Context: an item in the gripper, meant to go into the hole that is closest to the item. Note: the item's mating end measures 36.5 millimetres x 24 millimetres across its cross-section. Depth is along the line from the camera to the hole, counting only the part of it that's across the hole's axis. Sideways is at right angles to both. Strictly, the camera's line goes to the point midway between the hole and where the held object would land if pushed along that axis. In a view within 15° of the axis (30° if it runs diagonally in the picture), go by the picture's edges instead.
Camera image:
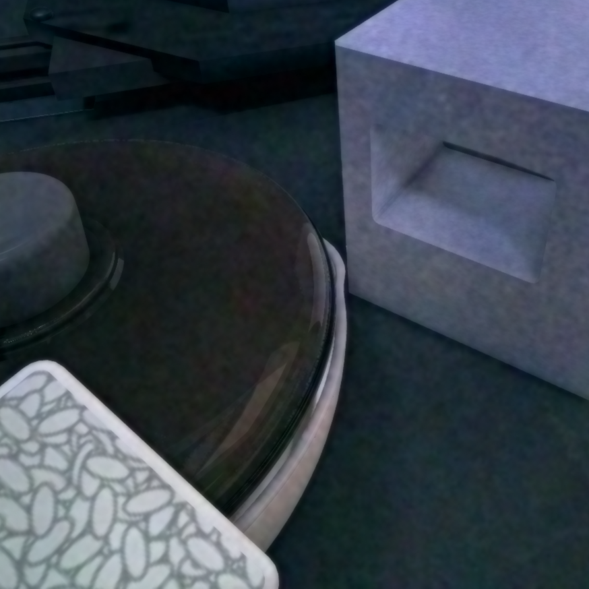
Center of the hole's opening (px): (453, 201)
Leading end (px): (161, 480)
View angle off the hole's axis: 44°

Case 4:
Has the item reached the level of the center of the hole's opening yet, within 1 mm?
No
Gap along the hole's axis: 77 mm
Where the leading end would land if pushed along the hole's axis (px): (446, 159)

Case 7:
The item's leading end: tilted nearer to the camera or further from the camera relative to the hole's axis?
Nearer

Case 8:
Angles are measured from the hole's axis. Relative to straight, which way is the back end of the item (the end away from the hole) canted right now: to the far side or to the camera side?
Far side

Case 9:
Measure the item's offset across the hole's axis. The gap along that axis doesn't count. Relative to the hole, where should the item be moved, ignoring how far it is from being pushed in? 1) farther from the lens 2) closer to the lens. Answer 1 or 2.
1

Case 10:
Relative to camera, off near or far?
Near

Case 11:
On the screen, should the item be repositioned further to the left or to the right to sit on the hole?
It should be repositioned further to the right.

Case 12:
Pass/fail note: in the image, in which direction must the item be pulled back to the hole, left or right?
Right

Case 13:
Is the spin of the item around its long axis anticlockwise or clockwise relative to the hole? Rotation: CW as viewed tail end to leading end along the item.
Clockwise

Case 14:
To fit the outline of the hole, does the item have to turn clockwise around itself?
No

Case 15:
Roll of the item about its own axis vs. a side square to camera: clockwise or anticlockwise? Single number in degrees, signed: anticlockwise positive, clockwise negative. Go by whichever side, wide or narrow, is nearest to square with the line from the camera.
10
